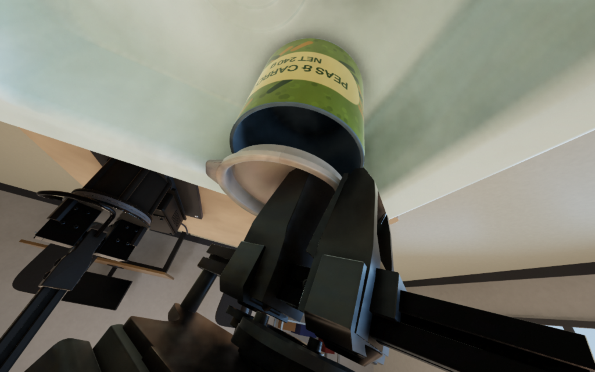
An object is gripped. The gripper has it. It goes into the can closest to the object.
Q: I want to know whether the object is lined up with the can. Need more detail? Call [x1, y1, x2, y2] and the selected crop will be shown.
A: [160, 0, 430, 270]
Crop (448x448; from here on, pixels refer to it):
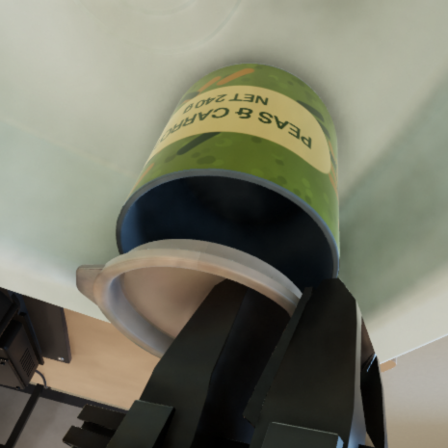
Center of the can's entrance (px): (224, 269)
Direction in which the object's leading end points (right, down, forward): [0.23, -0.82, 0.53]
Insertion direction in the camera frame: [0.17, -0.82, 0.55]
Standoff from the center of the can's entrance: 7 mm
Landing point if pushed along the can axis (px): (217, 290)
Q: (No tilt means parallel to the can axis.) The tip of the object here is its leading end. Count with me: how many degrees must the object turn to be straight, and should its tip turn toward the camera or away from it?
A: 2 degrees, away from the camera.
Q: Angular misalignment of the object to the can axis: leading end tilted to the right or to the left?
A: Right
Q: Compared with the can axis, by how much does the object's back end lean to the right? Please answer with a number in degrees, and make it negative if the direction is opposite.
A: -3
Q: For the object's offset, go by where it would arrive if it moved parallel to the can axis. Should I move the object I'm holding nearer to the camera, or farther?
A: I should move it nearer.
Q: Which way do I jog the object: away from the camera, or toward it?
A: toward
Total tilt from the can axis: 4 deg
